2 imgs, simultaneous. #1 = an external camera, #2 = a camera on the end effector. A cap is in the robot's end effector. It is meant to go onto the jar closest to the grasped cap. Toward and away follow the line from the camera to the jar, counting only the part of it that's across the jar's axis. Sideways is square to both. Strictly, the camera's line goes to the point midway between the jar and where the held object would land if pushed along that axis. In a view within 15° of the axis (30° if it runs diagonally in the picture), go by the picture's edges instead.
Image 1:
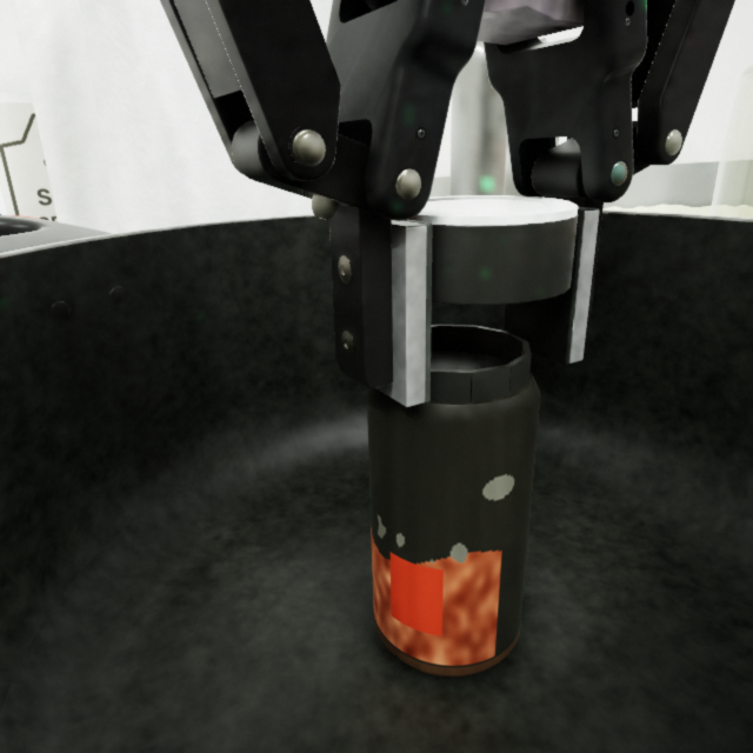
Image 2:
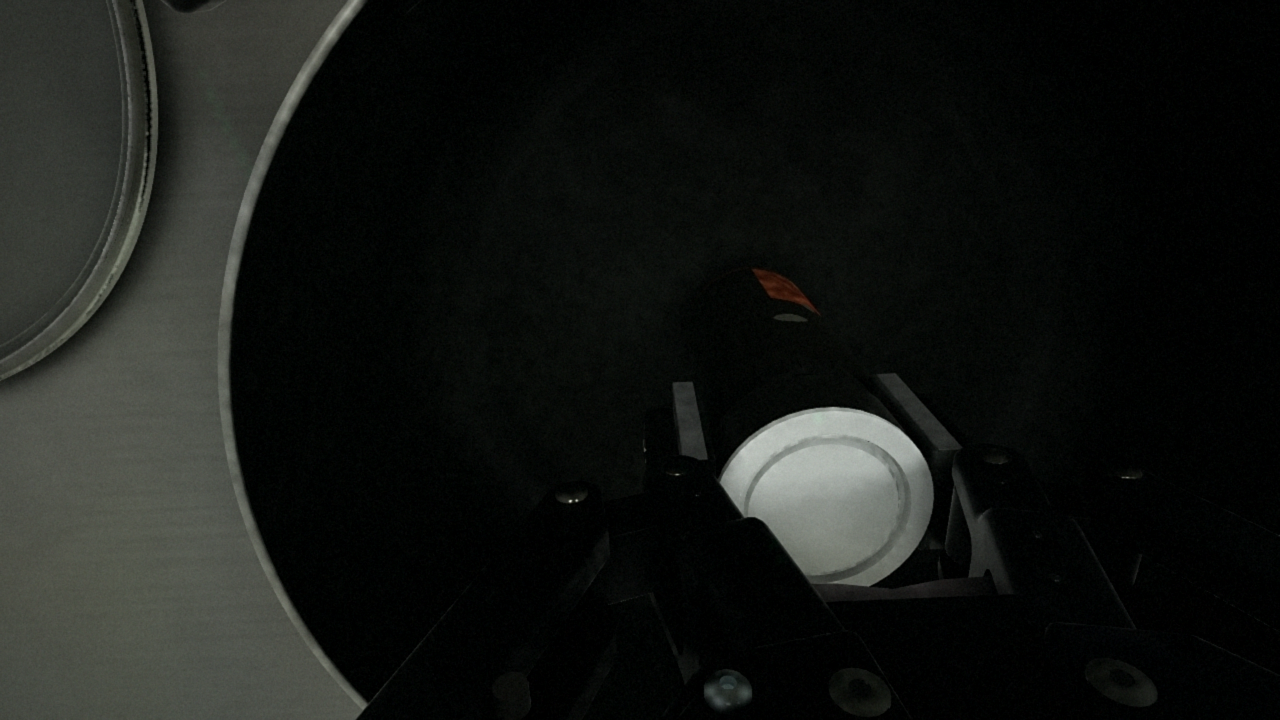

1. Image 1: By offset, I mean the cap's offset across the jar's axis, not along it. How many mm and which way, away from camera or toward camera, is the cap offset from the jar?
1 mm away from the camera.

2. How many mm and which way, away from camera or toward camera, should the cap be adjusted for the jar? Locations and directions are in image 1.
1 mm toward the camera.

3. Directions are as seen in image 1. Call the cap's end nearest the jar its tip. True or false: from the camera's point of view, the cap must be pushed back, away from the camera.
False

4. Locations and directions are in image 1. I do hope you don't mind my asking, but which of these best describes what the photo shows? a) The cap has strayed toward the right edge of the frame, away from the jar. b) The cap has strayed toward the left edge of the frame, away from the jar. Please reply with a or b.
a

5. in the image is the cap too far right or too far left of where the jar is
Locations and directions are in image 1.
too far right
